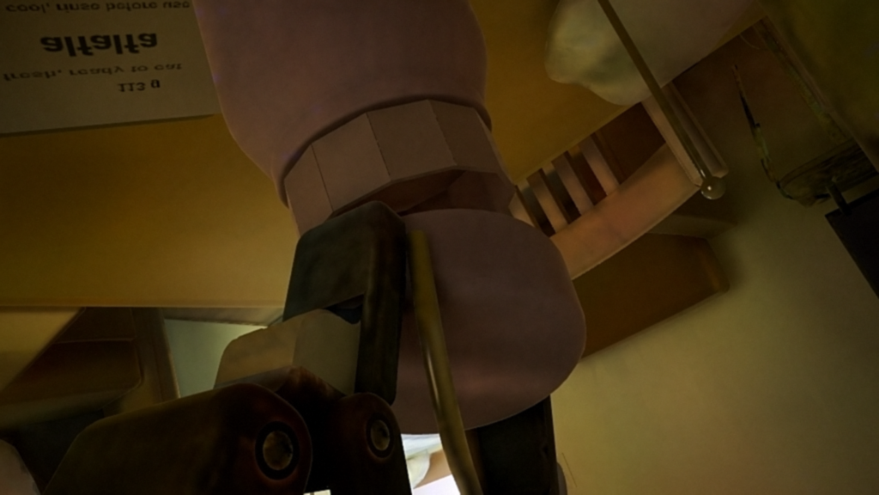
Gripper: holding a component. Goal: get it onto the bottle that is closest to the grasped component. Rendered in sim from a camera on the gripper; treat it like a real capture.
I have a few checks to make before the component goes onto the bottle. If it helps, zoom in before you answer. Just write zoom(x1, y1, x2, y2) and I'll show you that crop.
zoom(110, 15, 590, 495)
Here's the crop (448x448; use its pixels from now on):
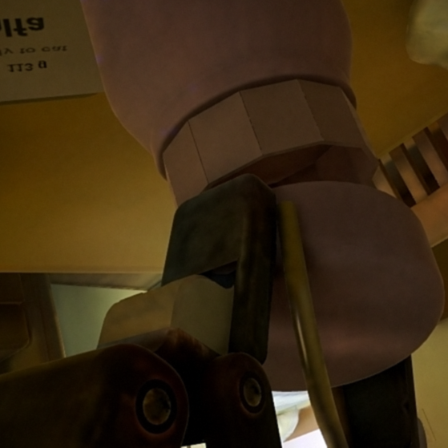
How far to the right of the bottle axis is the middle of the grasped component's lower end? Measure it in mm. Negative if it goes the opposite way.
-0.2
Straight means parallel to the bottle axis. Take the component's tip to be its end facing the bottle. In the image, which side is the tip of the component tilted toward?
Right
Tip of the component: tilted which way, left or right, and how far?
9° to the right
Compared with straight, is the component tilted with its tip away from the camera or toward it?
It's tilted with its tip away from the camera.
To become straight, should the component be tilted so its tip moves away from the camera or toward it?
It should be tilted so its tip moves toward the camera.
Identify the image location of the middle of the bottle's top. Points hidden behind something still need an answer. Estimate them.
(282, 200)
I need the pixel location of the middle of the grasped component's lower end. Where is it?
(306, 266)
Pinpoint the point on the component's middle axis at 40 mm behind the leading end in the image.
(333, 427)
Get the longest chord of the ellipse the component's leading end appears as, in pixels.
246 px
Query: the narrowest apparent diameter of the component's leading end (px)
148 px
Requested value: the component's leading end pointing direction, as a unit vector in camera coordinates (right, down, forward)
[-0.14, -0.74, 0.66]
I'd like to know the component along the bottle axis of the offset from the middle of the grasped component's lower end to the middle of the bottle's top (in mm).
18.7 mm
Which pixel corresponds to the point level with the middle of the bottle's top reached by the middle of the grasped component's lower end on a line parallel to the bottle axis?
(281, 200)
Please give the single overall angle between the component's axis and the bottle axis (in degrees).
23 deg
